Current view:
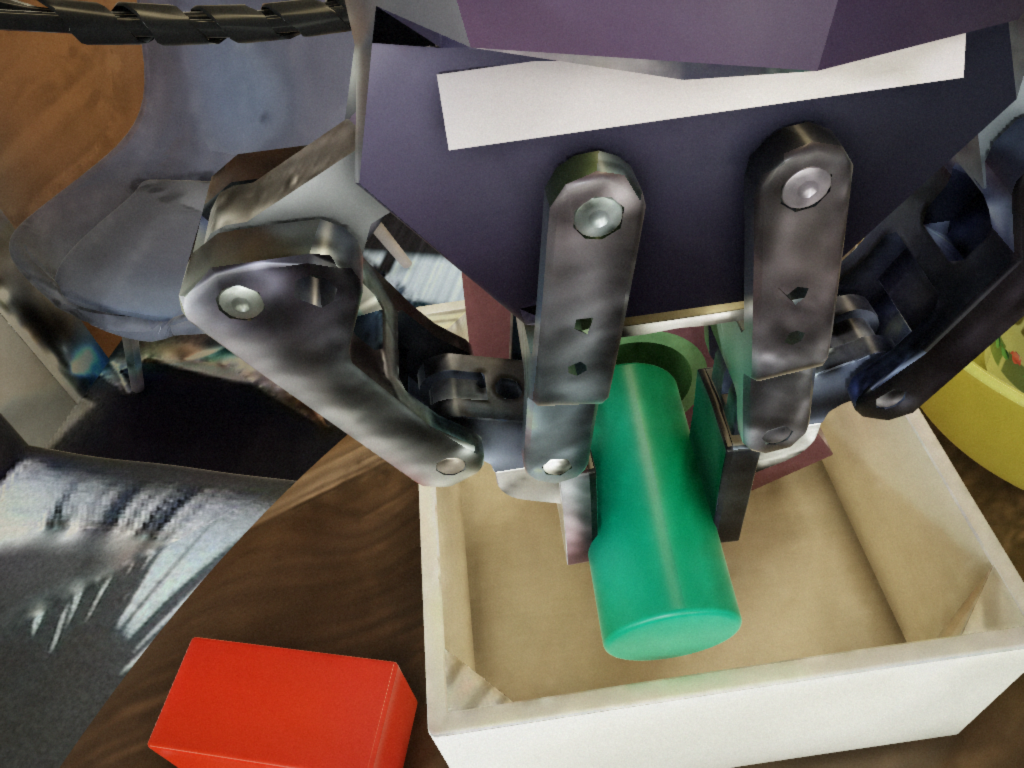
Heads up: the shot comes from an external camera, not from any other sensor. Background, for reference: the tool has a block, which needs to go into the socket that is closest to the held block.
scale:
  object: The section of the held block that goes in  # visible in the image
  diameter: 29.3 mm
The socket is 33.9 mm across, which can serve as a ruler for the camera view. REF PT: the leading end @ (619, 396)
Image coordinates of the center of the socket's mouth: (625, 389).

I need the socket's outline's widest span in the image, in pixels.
136
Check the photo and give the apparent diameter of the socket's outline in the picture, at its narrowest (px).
85
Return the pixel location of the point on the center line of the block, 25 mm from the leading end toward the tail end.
(641, 484)
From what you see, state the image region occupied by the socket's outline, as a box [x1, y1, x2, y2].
[559, 342, 691, 432]
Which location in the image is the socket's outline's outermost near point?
(613, 345)
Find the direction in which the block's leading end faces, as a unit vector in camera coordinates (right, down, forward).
[-0.12, -0.80, 0.59]
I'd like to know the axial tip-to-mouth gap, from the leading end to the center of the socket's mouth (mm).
1.6
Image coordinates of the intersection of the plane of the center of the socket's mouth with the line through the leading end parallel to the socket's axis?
(618, 391)
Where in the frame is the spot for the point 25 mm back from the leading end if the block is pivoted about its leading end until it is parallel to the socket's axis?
(641, 478)
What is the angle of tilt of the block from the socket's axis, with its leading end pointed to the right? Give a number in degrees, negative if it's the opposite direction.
+1
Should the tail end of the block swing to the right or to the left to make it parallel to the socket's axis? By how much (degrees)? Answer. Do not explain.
1° right
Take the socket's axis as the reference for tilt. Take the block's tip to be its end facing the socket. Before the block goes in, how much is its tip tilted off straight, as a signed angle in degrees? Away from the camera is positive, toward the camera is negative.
-5°
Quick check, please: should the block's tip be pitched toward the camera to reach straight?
No
